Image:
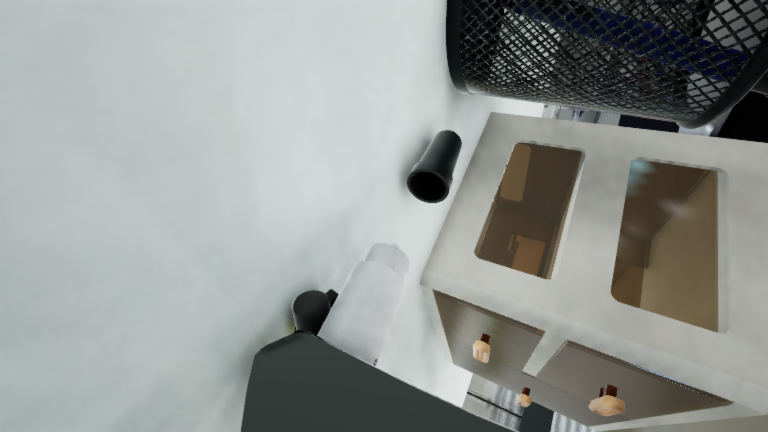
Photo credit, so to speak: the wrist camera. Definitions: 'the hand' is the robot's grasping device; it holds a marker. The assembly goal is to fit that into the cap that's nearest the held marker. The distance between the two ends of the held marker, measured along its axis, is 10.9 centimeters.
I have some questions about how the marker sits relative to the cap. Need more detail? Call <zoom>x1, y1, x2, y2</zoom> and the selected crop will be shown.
<zoom>240, 130, 510, 400</zoom>
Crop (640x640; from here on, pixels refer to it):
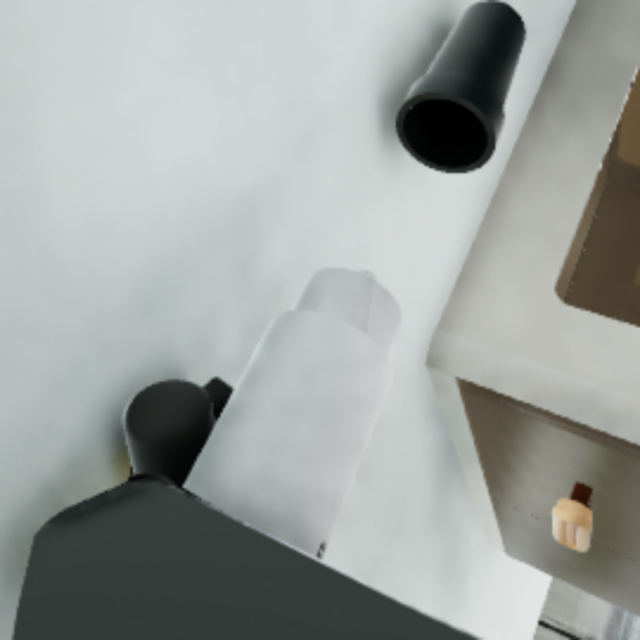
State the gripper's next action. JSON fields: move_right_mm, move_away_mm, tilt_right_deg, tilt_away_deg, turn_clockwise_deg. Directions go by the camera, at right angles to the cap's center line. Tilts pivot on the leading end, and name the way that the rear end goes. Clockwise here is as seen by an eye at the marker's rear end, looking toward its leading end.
{"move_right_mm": 1.7, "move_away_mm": 4.4, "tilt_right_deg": -1, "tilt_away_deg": 0, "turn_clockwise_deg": 0}
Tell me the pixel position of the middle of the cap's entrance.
[444, 134]
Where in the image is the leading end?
[368, 272]
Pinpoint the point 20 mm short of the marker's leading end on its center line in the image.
[307, 406]
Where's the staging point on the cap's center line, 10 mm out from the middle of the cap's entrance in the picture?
[426, 175]
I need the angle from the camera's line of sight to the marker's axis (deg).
54.1
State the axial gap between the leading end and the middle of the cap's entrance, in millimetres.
34.2
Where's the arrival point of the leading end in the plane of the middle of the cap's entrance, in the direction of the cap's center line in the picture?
[443, 111]
